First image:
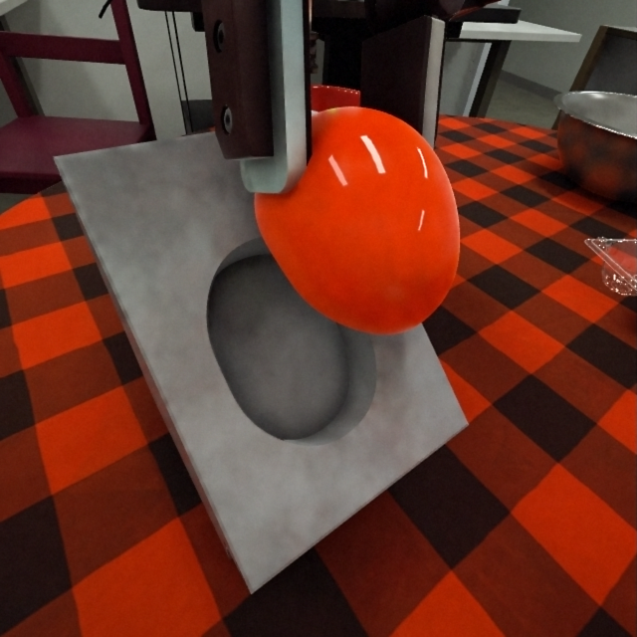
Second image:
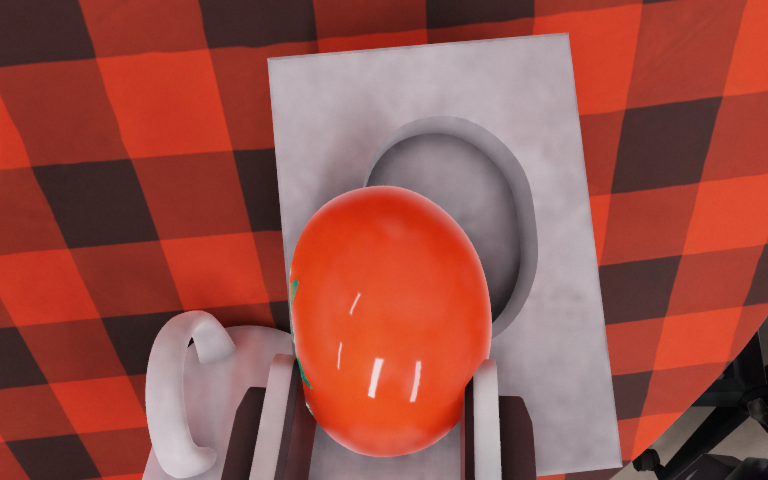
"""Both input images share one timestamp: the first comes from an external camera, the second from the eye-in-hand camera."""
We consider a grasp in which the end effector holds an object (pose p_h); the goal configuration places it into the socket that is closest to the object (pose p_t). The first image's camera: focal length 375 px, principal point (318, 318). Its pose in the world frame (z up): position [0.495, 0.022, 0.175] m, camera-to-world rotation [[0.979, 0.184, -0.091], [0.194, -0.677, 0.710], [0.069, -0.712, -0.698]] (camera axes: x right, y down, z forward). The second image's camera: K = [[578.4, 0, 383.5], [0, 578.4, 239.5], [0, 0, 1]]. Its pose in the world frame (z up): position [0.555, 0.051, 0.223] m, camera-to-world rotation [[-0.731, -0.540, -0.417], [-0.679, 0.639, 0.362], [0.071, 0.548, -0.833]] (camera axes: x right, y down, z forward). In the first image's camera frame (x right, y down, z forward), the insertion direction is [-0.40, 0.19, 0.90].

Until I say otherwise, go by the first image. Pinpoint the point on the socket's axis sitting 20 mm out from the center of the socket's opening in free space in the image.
(327, 325)

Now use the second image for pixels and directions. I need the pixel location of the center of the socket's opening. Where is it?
(449, 231)

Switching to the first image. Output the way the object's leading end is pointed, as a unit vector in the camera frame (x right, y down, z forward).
[-0.27, 0.40, 0.88]

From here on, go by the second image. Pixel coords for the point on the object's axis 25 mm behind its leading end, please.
(399, 354)

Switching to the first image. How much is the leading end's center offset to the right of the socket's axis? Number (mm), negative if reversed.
7.6

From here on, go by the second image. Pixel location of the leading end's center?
(388, 315)

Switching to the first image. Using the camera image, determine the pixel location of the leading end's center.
(347, 235)

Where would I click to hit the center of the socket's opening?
(297, 337)

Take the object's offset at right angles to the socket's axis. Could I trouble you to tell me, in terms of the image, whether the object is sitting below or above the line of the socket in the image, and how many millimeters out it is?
Above, 25.8 mm

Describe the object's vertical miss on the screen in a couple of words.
Too far up

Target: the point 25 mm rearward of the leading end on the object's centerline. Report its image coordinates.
(387, 164)

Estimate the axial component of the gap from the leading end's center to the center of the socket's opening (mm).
16.8 mm

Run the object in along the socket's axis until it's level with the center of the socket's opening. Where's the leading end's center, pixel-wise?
(321, 256)

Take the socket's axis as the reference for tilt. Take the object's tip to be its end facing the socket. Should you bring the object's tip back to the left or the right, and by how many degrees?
The left, 7°

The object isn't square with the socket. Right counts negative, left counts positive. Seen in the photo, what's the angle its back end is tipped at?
7°

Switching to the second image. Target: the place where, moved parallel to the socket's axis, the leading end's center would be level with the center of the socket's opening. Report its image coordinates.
(386, 312)

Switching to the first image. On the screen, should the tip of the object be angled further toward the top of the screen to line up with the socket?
Yes

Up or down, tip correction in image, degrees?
Up 12°

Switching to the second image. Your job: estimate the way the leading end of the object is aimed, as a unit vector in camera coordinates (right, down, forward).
[-0.07, -0.16, 0.98]
